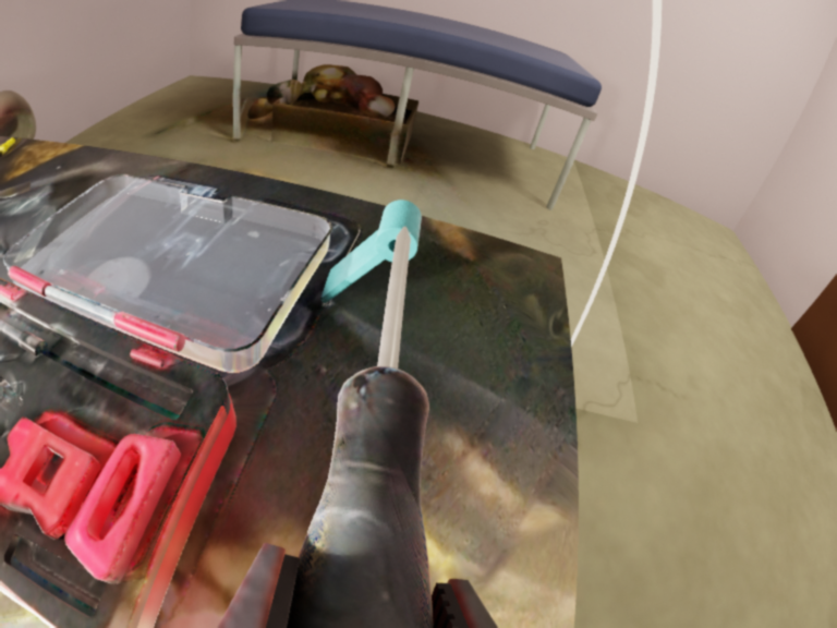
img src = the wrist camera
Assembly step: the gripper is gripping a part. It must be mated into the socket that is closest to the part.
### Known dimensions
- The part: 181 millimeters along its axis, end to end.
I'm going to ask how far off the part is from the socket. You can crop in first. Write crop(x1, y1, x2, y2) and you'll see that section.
crop(350, 180, 460, 290)
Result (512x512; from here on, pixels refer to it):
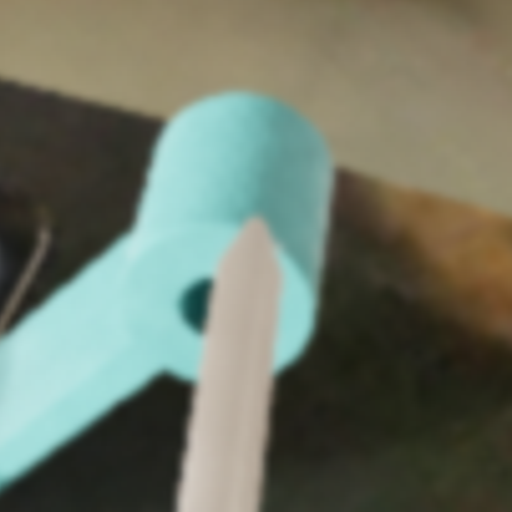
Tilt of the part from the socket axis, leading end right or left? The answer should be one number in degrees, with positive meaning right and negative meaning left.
-1
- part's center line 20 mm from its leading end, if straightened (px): (231, 366)
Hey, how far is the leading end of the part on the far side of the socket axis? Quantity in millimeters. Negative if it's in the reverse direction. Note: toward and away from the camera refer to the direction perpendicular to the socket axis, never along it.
-10.1
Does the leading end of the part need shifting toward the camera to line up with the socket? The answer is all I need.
no
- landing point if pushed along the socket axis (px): (257, 219)
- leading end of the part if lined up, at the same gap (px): (215, 312)
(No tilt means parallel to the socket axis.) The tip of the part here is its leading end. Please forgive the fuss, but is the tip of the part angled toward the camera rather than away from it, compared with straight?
No
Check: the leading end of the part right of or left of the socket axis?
right
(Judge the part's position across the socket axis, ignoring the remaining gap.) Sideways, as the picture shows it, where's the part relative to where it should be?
Too far right
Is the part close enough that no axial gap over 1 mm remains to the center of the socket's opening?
yes
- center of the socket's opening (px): (216, 308)
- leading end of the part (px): (256, 223)
